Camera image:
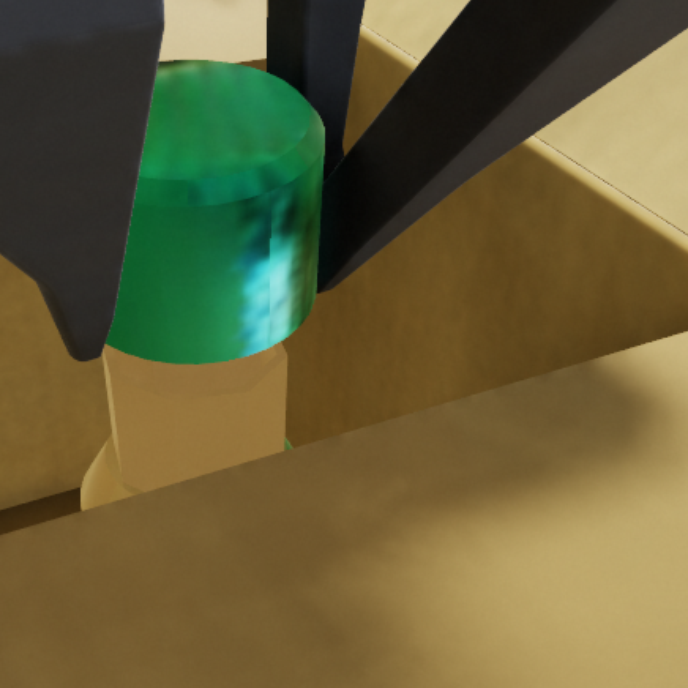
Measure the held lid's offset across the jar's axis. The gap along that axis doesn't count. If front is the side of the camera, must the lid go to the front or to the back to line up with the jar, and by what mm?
To the back, 2 mm.
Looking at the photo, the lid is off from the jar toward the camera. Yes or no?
Yes
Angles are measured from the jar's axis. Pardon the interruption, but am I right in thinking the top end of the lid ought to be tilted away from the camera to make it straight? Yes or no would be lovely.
Yes
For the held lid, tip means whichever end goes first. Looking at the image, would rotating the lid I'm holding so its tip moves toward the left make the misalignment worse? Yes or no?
No
